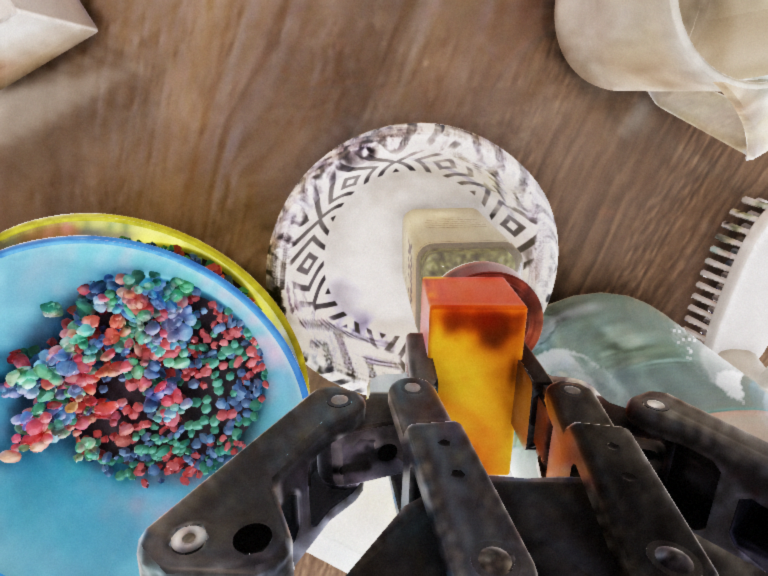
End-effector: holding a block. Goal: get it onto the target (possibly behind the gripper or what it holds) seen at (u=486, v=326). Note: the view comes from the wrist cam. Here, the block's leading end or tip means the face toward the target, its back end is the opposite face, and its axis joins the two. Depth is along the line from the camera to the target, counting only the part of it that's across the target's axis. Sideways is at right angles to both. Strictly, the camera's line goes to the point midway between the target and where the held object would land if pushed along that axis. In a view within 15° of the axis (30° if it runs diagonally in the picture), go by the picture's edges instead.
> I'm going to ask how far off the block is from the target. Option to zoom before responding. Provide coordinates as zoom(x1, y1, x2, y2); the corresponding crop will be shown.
zoom(300, 230, 590, 520)
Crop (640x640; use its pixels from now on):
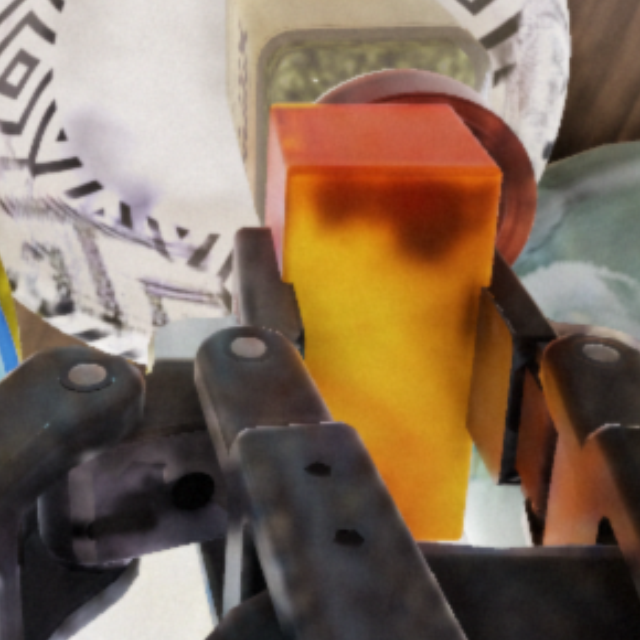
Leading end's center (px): [349, 273]
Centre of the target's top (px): [410, 213]
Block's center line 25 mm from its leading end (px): [375, 352]
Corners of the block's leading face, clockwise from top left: [268, 101], [451, 102], [421, 428], [257, 428]
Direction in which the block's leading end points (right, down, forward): [-0.01, -0.32, 0.95]
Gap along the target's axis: 0.82 cm
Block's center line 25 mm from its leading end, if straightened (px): [382, 360]

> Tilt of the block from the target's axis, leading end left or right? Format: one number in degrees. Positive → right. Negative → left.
1

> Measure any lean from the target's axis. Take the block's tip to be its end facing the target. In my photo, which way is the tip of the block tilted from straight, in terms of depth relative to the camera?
Away from the camera

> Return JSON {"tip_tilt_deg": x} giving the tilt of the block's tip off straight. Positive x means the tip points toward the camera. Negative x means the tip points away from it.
{"tip_tilt_deg": -4}

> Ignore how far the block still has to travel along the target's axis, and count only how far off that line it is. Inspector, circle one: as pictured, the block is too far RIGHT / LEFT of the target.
Left

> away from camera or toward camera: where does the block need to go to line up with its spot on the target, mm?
toward camera, 0.9 mm

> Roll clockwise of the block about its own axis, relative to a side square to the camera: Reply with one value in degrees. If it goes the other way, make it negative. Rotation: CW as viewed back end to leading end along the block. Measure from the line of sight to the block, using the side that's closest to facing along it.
20
